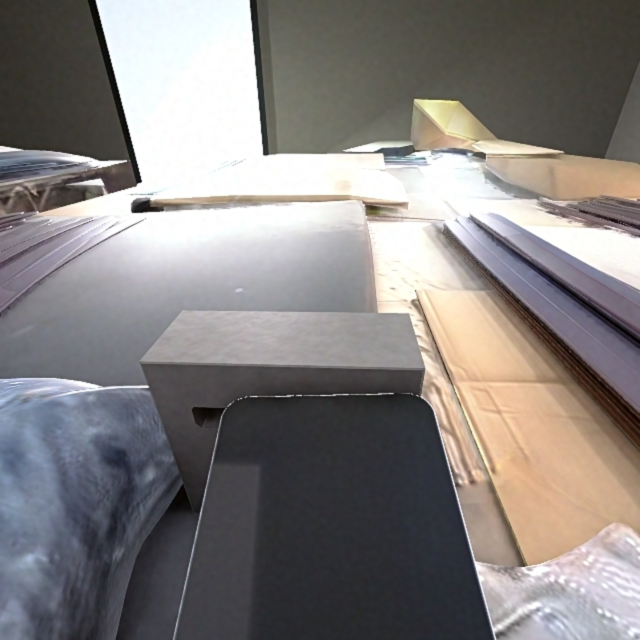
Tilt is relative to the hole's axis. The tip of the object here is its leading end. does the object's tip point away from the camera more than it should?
no
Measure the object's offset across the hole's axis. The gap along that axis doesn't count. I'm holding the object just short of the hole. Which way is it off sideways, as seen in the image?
Right.
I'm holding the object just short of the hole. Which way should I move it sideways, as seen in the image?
Left.
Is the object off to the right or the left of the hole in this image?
The right
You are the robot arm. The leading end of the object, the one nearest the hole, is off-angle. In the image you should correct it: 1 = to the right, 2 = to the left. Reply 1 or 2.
1
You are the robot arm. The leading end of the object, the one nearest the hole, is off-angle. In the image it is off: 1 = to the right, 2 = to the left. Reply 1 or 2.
2
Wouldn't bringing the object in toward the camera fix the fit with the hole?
No
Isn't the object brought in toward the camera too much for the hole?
Yes
